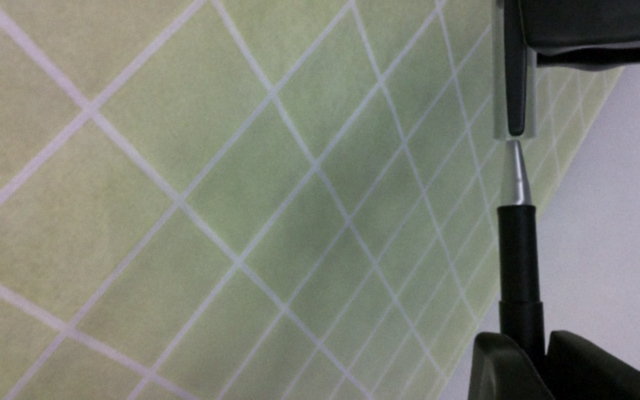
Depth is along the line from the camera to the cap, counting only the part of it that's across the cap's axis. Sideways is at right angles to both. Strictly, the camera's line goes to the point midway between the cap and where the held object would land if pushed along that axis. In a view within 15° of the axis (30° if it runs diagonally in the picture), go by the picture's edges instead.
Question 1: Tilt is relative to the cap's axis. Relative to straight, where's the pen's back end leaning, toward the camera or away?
It's leaning toward the camera.
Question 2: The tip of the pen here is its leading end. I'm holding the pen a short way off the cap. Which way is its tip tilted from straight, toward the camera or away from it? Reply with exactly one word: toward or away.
away
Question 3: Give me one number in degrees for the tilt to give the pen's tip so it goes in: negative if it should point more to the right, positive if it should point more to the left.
-2°
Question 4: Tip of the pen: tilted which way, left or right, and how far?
2° to the left
